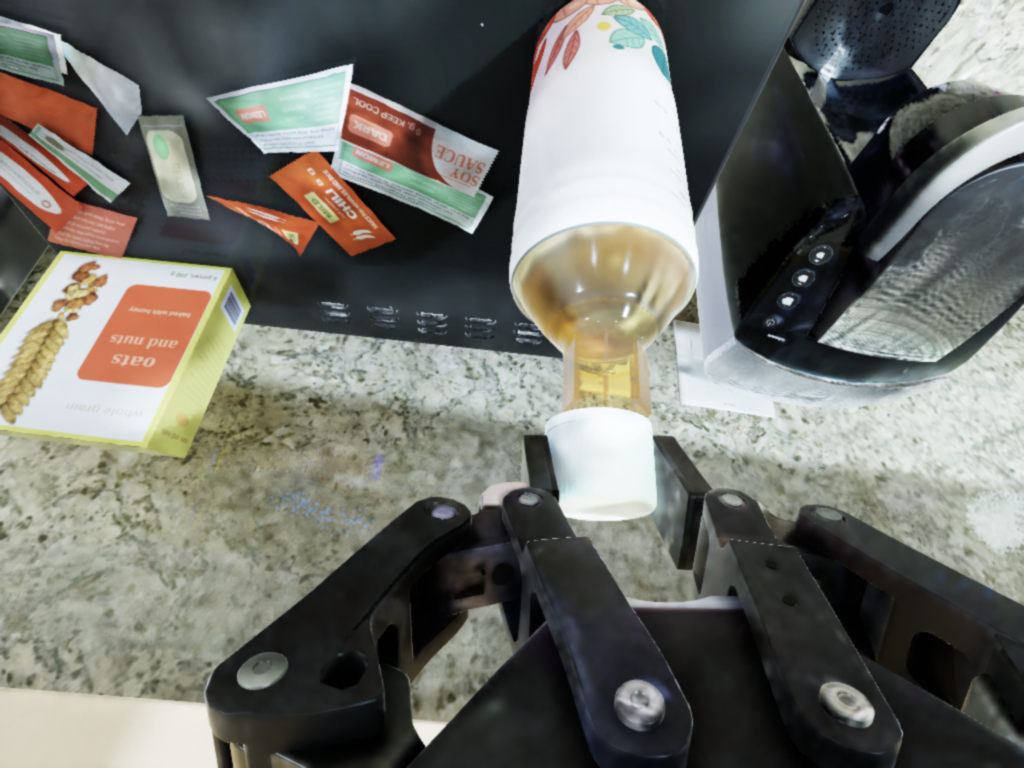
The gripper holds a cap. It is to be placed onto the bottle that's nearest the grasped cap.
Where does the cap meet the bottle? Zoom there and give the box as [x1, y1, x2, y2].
[490, 370, 660, 540]
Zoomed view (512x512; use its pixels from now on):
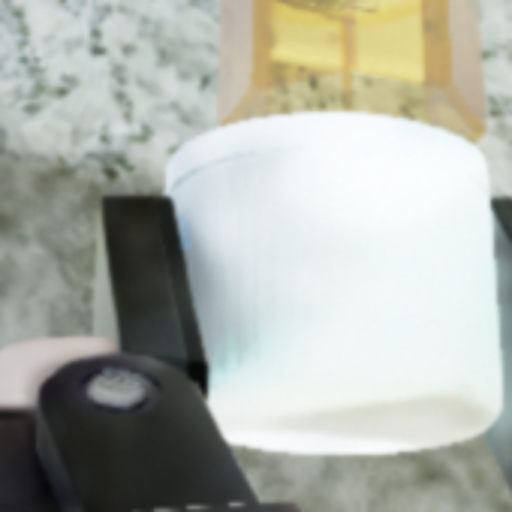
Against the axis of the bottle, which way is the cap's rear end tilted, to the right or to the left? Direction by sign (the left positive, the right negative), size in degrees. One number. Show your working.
Leading end at [323, 173]
20 mm back along its center line: [326, 371]
If it were straight, that would be at [327, 364]
The difference has a component of 1.5 px to the left
At about 10.8 px/mm, that's 1.5 / 10.8 = 0.1 mm
Its rear end leans asin(0.1 / 20) = 0° that way
Answer: 0
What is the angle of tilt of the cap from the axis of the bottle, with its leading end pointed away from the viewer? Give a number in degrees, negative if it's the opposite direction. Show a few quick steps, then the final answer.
Leading end at [323, 173]
20 mm back along its center line: [326, 371]
If it were straight, that would be at [327, 364]
The difference has a component of 7.4 px away from the viewer
At about 3.95 px/mm, that's 7.4 / 3.95 = 1.9 mm
Its rear end leans asin(1.9 / 20) = 5° that way, so its leading end points toward the viewer
Answer: -5
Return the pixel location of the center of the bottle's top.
[349, 133]
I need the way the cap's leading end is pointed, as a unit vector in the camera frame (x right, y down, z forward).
[0.06, -0.89, 0.45]
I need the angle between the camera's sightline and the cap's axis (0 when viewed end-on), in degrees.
68
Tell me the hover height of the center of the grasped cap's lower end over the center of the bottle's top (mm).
4.6
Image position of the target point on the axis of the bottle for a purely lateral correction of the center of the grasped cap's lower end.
[350, 174]
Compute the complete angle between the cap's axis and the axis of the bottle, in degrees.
5
